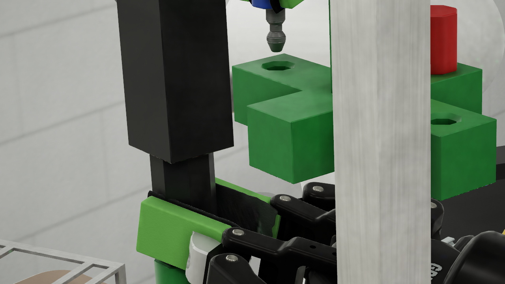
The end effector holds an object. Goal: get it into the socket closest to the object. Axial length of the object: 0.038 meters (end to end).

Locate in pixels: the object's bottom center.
(276, 51)
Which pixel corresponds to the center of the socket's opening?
(278, 65)
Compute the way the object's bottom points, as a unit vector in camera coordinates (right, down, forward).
[0.03, 0.96, 0.29]
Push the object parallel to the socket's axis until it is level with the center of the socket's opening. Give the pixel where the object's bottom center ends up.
(276, 60)
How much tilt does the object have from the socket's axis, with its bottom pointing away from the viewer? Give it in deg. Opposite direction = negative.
-2
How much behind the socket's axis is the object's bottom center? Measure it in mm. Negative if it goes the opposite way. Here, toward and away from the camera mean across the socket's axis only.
7
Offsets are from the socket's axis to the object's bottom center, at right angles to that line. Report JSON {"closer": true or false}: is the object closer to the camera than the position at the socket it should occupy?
{"closer": false}
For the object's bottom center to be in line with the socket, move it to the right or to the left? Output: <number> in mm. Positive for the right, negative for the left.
0
